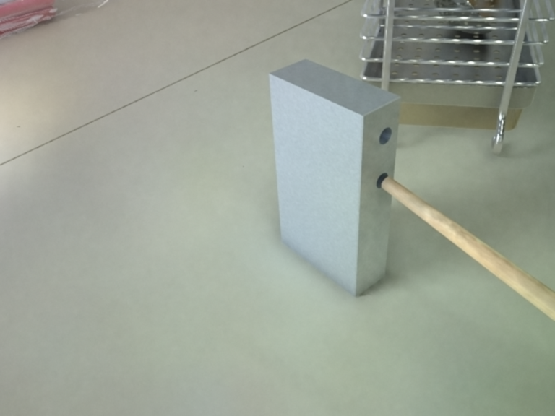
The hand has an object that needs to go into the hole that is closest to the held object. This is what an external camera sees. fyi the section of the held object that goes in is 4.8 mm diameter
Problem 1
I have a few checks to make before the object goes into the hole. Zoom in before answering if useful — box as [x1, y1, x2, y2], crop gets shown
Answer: [350, 120, 460, 230]
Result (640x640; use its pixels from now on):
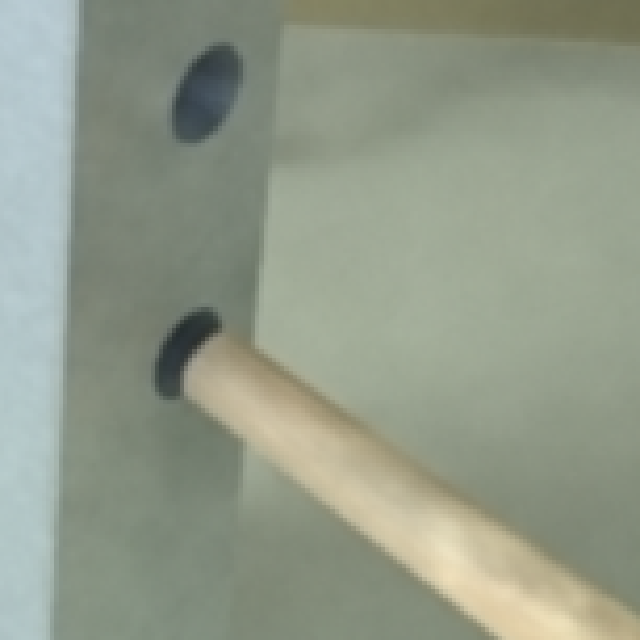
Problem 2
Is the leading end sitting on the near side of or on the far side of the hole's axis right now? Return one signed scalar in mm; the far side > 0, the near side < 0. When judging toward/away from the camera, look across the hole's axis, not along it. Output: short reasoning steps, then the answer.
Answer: Leading end at [207, 361], hole at [187, 354]
Gap along the axis ≈ 2.6 mm
Pushed straight in, it lands at [170, 341]
Its miss has a component of 20.6 px to the near side
Scale that way ≈ 9.47 px/mm
Offset = 20.6 / 9.47 = 2.2 mm
Answer: -2.2
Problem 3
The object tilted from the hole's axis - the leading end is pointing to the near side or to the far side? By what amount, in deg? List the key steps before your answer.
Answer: If it were straight, the object would be seen about 59° from end-on
It's seen about 67° from end-on
Its back end leans 67 - 59 = 8° to the far side, so its leading end points to the near side
Answer: near side, 8°
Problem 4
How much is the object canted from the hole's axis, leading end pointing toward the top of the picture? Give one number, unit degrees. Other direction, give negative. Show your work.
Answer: Leading end at [207, 361]
10 mm back along its center line: [348, 465]
If it were straight, that would be at [353, 440]
The difference has a component of 24.3 px toward the bottom of the picture
At about 19.25 px/mm, that's 24.3 / 19.25 = 1.3 mm
Its back end leans asin(1.3 / 10) = 7° that way, so its leading end points toward the top of the picture
Answer: 7
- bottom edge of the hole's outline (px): [162, 398]
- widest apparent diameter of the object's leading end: 79 px
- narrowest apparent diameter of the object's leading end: 31 px
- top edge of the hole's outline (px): [212, 309]
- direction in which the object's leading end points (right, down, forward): [-0.65, -0.57, 0.50]
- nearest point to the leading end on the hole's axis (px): [223, 373]
